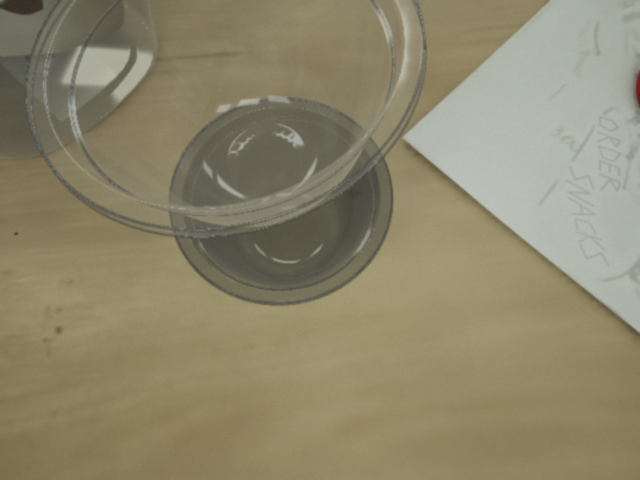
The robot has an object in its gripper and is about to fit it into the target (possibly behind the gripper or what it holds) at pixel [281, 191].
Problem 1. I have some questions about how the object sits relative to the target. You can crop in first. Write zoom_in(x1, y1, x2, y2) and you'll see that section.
zoom_in(20, 0, 400, 380)
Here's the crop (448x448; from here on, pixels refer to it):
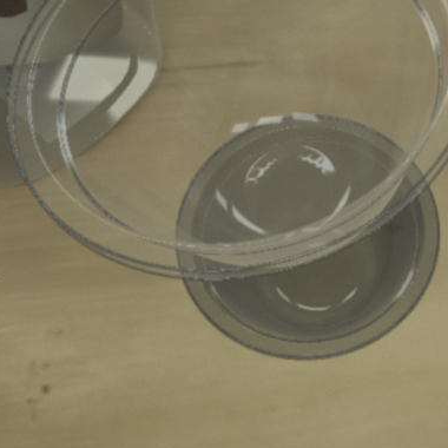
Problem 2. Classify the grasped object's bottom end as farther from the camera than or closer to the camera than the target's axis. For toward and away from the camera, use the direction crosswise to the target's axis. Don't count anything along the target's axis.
Farther
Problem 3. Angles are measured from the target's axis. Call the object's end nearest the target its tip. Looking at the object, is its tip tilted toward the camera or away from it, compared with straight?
toward
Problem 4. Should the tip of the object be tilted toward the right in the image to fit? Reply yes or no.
no
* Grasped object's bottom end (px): (290, 187)
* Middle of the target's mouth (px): (308, 225)
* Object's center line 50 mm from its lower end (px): (242, 63)
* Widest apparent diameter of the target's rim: 234 px
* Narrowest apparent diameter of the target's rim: 214 px
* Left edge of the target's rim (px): (191, 251)
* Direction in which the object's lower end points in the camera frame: [0.07, 0.31, 0.95]
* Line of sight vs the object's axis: 33°
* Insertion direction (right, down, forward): [-0.01, 0.29, 0.96]
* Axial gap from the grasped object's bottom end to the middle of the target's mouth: 21.4 mm
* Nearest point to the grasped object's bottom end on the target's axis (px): (302, 196)
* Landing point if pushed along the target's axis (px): (298, 216)
